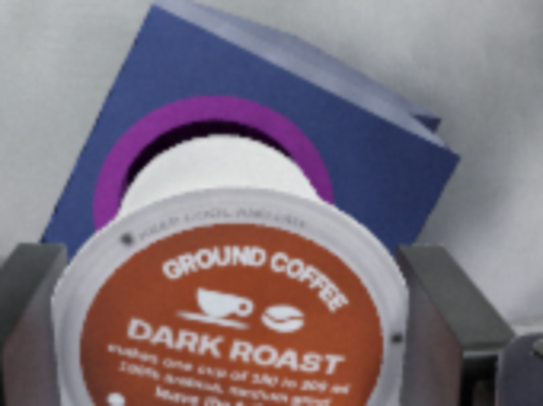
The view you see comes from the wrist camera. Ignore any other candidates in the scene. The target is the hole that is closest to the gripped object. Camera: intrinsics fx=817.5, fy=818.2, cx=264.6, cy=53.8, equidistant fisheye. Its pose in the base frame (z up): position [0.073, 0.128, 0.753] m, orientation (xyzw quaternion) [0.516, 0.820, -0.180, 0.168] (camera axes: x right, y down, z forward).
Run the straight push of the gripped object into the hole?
No. Tilt the gripped object's rear end 3° closer to the camera, pivoting on its leading end. Move the gripped object 1.0 mm left and 6.1 mm farther from the camera. Then guide it straight in.
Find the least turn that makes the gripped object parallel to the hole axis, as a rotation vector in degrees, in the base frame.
[1, -2, 2]
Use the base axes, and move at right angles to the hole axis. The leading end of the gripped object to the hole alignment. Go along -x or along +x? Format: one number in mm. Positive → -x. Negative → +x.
-5.9
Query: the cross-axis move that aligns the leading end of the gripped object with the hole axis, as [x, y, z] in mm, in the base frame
[5.9, 1.6, -1.2]
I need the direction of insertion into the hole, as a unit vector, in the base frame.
[0.00, -0.58, -0.81]
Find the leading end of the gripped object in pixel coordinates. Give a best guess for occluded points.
(220,230)
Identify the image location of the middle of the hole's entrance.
(214,214)
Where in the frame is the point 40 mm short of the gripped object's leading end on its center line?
(230,343)
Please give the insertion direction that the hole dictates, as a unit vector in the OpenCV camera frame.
[-0.09, -0.14, 0.99]
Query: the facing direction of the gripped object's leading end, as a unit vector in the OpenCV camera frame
[-0.09, -0.19, 0.98]
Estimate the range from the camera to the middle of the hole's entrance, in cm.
17.9 cm
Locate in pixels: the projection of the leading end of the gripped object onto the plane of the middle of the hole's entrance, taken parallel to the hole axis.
(216,187)
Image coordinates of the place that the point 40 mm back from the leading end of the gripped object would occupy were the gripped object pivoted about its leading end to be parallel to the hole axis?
(230,328)
